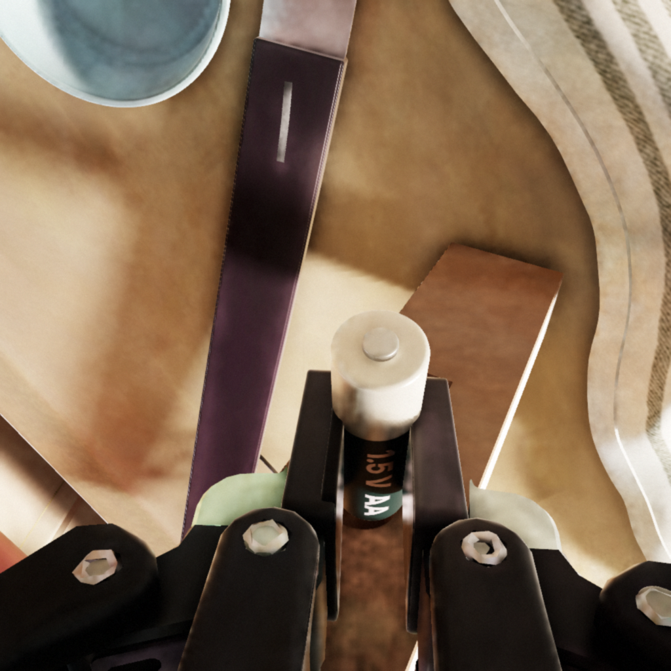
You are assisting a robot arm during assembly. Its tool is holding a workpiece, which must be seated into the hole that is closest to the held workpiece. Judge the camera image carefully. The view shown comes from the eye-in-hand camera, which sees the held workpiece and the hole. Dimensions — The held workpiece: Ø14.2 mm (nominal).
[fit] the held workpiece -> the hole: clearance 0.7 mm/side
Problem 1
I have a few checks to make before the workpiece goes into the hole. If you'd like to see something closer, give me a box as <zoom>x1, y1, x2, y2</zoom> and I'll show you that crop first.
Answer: <zoom>200, 260, 610, 670</zoom>
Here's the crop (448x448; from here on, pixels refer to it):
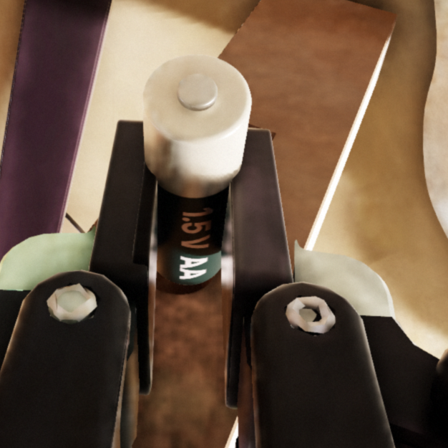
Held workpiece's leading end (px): [186, 250]
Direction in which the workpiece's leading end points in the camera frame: [0.02, 0.59, 0.81]
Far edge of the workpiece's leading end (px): [191, 215]
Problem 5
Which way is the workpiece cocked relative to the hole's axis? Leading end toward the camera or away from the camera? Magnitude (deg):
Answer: Away, 19°
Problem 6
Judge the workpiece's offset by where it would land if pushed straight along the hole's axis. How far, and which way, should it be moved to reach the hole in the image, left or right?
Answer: 1.8 mm left
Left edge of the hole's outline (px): [133, 252]
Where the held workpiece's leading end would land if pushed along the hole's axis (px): [185, 261]
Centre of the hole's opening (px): [175, 260]
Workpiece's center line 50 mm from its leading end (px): [197, 90]
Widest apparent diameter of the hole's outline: 84 px
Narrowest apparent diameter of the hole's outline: 64 px
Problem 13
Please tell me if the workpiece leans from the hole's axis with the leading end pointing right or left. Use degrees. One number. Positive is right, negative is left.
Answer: 2
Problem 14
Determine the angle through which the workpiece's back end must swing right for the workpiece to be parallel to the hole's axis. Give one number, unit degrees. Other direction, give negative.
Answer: 2
